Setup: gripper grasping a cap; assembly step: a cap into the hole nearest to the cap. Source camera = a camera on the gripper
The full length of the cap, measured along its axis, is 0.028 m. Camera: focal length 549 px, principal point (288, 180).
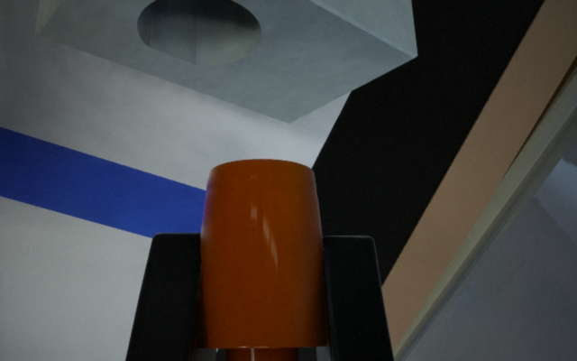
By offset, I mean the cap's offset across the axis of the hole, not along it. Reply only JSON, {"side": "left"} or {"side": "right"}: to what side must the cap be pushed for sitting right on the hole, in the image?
{"side": "left"}

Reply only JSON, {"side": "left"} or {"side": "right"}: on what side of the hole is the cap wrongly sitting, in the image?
{"side": "right"}

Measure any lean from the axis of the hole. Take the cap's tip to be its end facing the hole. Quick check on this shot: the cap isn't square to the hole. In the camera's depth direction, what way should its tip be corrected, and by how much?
Away from the camera, 4°

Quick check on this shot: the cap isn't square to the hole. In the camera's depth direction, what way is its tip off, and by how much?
Toward the camera, 4°

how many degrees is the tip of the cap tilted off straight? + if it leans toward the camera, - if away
+4°
